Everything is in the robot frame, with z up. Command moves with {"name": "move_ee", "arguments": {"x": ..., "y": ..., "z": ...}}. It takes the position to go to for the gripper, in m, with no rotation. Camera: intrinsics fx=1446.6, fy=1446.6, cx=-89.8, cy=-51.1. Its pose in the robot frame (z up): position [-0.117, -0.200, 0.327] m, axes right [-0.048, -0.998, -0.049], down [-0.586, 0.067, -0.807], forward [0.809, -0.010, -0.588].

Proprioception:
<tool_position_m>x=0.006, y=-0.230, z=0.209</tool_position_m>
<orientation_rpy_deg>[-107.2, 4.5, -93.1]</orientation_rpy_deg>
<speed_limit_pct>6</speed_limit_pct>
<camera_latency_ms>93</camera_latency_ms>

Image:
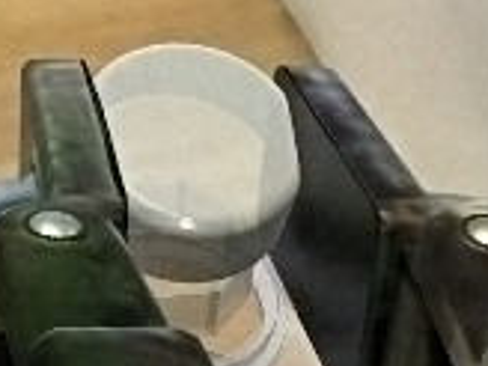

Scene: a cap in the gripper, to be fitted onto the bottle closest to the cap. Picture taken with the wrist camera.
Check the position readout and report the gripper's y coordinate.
-0.230
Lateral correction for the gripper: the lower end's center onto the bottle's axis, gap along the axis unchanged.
{"name": "move_ee", "arguments": {"x": 0.006, "y": -0.229, "z": 0.209}}
